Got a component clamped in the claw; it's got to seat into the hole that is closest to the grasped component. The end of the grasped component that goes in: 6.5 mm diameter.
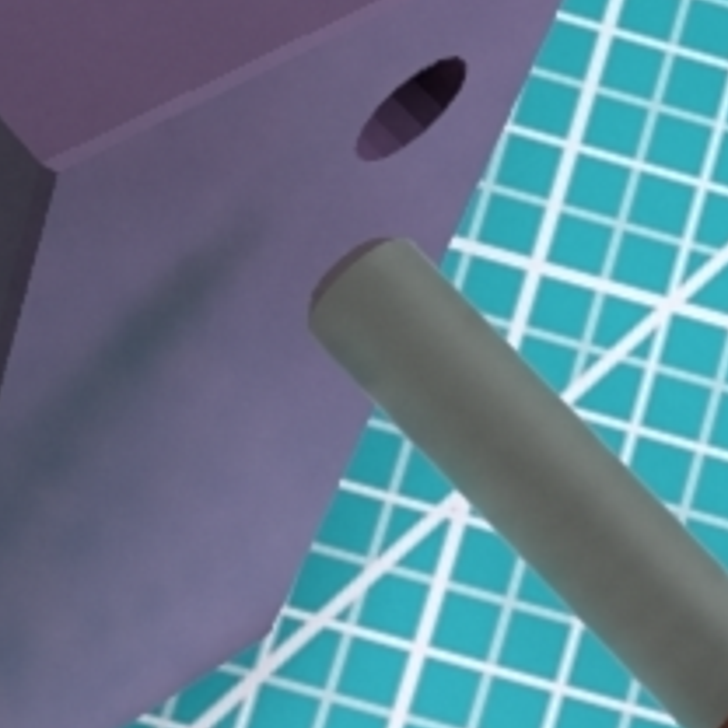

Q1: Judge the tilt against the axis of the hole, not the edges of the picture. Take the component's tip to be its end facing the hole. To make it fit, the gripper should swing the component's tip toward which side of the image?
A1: Right
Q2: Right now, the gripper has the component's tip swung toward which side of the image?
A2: Left
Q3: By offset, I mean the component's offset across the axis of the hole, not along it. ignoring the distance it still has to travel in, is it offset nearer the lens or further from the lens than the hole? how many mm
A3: nearer the lens, 5 mm
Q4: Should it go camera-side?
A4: No.
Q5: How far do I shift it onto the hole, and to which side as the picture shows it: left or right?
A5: 8 mm to the right
